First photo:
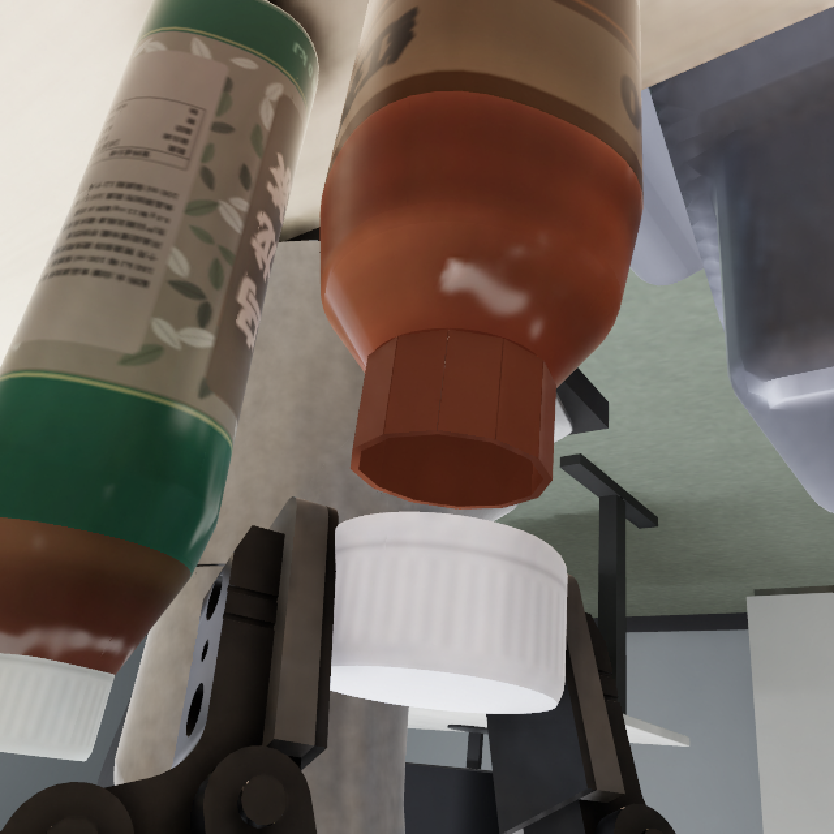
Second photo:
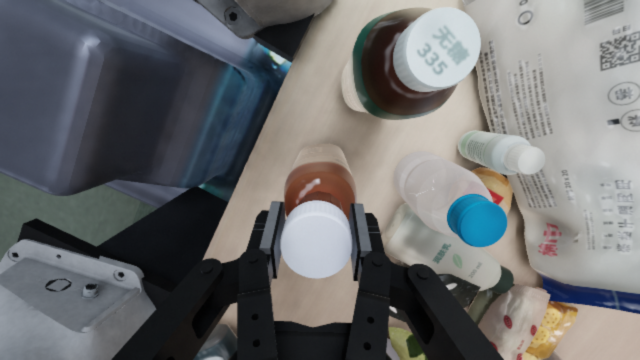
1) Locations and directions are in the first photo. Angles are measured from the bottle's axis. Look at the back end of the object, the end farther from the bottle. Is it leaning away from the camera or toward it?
Toward it
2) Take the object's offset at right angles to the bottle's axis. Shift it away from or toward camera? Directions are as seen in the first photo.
Toward
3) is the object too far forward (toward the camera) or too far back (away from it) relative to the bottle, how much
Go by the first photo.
too far back, 1.7 mm
